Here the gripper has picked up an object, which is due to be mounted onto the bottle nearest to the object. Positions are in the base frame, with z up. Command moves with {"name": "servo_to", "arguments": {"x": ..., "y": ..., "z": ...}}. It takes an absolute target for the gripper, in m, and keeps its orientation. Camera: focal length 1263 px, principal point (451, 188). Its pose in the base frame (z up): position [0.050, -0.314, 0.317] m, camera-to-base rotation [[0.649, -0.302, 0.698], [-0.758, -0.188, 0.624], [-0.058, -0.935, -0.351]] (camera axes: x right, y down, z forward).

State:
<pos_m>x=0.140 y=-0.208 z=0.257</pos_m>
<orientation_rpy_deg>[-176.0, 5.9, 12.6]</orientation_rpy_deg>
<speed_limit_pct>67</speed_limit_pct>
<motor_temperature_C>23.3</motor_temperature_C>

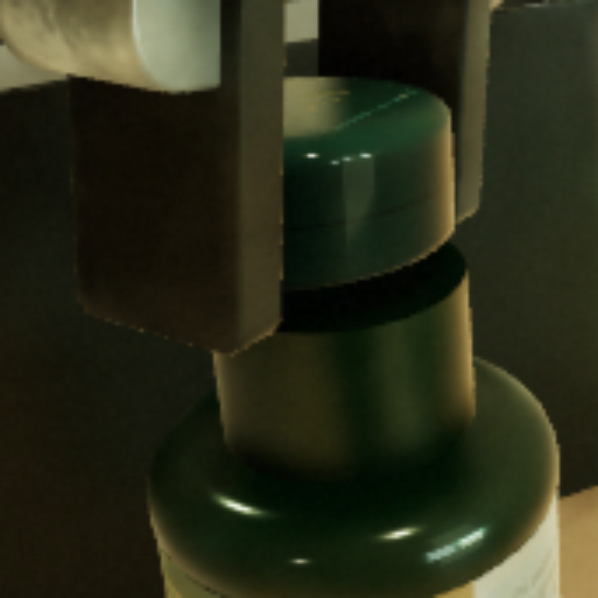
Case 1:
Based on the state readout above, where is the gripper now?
x=0.140 y=-0.208 z=0.257
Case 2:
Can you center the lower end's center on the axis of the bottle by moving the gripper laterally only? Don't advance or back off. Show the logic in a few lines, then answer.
Now at x=0.140 y=-0.208 z=0.257
Move by x=0.001 y=-0.006 z=0.000
x: 0.140 + 0.001 = 0.141
y: -0.208 - 0.006 = -0.214
z: 0.257 + 0.000 = 0.257
Final answer: {"name": "servo_to", "arguments": {"x": 0.141, "y": -0.214, "z": 0.257}}
